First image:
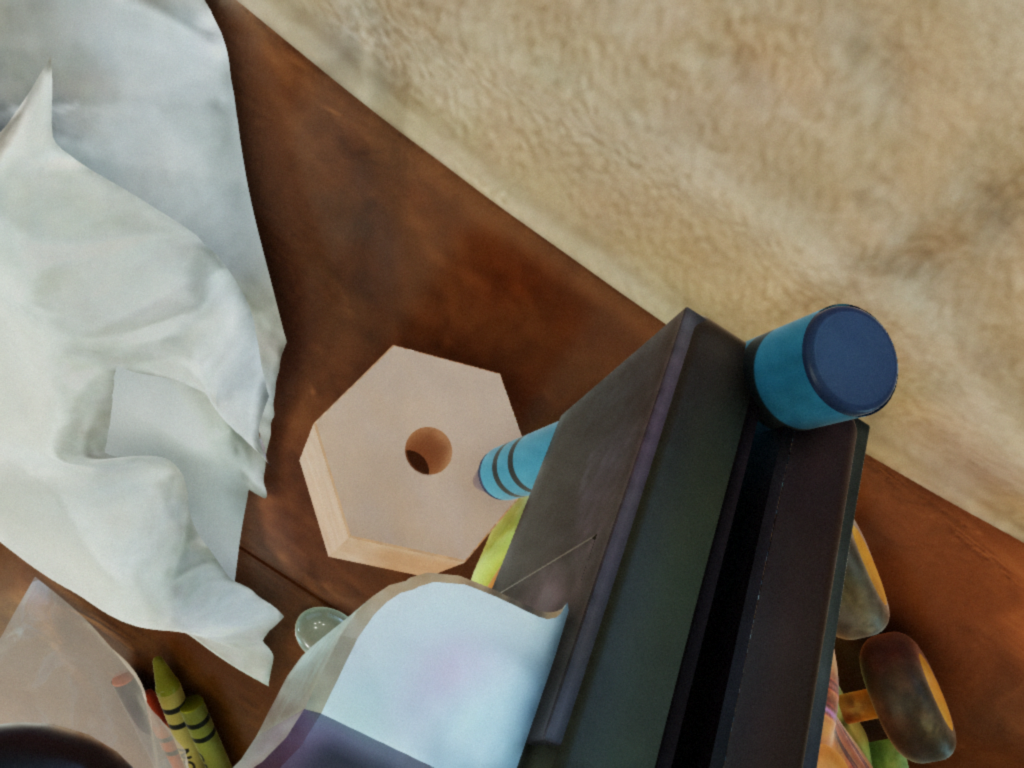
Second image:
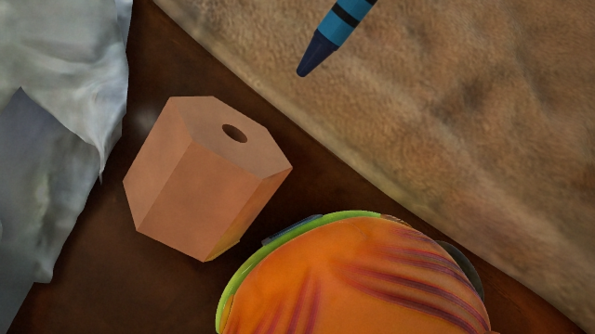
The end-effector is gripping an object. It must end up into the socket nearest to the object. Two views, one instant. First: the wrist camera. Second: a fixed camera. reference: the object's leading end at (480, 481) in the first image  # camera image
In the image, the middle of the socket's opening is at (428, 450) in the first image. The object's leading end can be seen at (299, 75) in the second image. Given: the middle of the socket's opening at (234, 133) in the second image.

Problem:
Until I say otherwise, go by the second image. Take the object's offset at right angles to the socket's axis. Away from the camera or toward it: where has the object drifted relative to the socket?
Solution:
Toward it

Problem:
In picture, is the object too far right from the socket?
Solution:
Yes

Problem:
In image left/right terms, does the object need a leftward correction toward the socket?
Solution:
Yes

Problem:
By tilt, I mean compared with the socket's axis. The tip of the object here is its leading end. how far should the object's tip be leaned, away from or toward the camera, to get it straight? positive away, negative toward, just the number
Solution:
-4°

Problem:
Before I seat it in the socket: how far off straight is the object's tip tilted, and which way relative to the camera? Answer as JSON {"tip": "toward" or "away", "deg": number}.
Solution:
{"tip": "away", "deg": 4}
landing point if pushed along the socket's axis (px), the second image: (244, 154)
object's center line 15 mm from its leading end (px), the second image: (335, 28)
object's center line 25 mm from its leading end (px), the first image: (537, 462)
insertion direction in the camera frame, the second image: [-0.56, 0.74, 0.37]
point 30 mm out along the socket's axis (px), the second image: (289, 50)

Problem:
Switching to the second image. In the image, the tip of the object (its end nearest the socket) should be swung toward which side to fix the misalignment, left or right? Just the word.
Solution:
right

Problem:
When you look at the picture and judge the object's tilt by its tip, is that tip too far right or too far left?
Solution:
The tip is too far left.
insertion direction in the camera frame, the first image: [-0.29, 0.28, 0.92]
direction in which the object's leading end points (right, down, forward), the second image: [-0.60, 0.68, 0.42]
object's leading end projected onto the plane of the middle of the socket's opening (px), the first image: (440, 508)
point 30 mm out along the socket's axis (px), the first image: (469, 410)

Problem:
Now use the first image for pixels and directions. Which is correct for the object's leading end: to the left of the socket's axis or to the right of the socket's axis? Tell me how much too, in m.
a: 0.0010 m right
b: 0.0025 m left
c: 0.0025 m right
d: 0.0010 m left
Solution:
c

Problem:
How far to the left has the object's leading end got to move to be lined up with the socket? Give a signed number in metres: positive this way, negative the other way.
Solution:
0.0025
